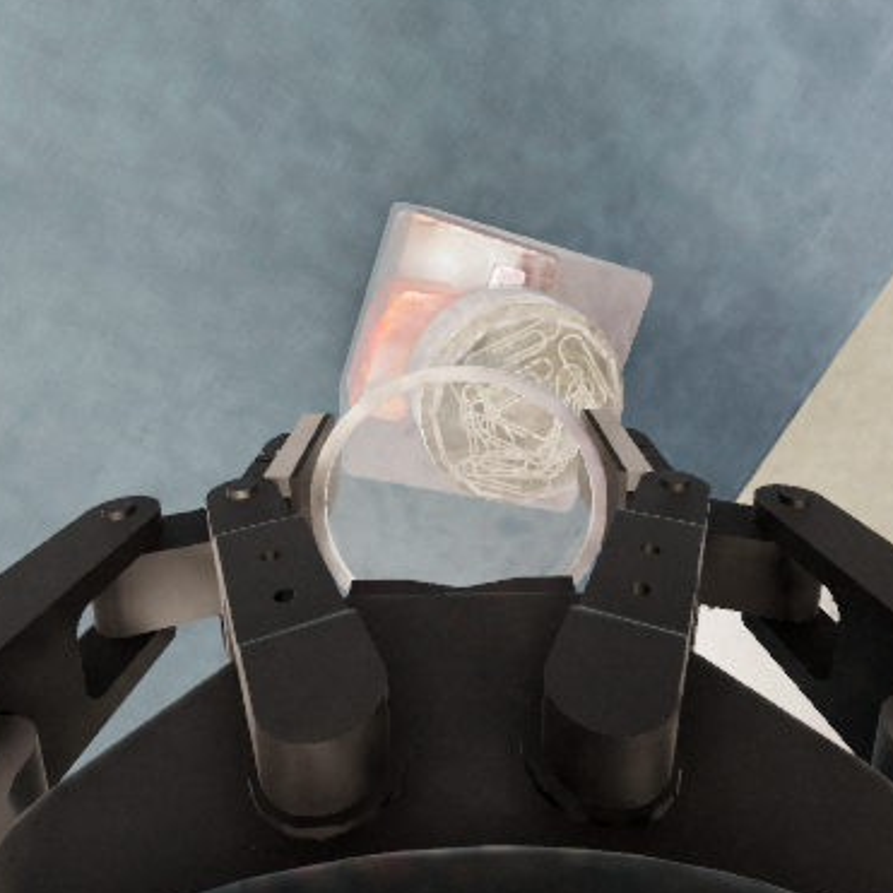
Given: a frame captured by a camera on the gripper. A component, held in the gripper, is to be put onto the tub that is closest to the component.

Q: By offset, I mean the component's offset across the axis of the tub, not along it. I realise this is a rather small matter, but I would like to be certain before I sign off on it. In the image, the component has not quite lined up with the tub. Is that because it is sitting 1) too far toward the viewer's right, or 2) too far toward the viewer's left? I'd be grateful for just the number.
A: 2

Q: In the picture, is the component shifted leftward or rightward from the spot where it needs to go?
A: It's shifted leftward.

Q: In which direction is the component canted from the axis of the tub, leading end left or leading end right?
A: right

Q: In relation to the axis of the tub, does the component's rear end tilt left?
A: yes

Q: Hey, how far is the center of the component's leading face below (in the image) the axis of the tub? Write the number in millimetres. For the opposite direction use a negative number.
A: 5.3
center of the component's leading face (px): (459, 483)
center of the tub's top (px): (530, 411)
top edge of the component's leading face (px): (458, 351)
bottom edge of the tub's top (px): (527, 503)
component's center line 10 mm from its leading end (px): (459, 505)
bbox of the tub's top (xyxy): [432, 313, 622, 502]
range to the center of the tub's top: 17.0 cm
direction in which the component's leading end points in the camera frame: [-0.02, -0.22, 0.98]
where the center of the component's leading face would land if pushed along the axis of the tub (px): (438, 437)
